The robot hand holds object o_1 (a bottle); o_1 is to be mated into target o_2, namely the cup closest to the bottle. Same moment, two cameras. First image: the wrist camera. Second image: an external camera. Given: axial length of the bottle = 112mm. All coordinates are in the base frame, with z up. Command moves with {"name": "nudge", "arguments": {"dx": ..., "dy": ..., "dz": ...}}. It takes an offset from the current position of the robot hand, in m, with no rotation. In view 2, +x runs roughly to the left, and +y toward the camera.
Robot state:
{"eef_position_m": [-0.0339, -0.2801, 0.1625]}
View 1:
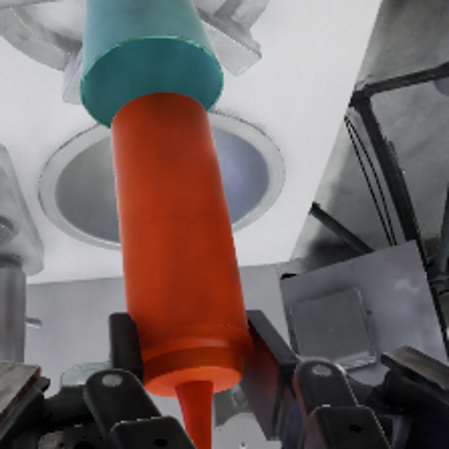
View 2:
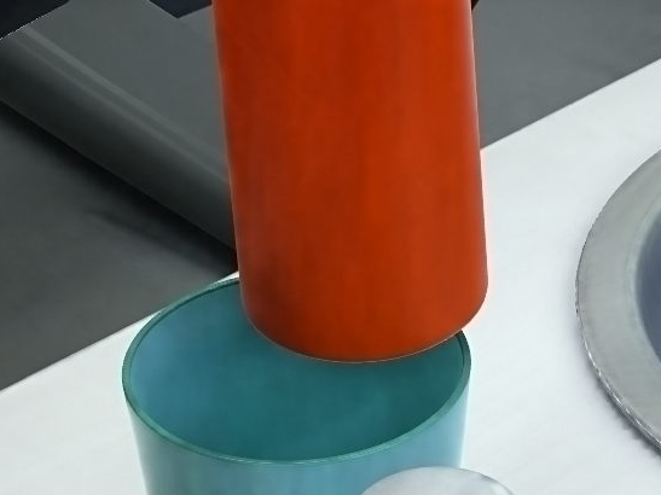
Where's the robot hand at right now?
[-0.0339, -0.2801, 0.1625]

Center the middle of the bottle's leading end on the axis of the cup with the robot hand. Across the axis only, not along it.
{"name": "nudge", "arguments": {"dx": 0.0083, "dy": 0.0123, "dz": 0.0000}}
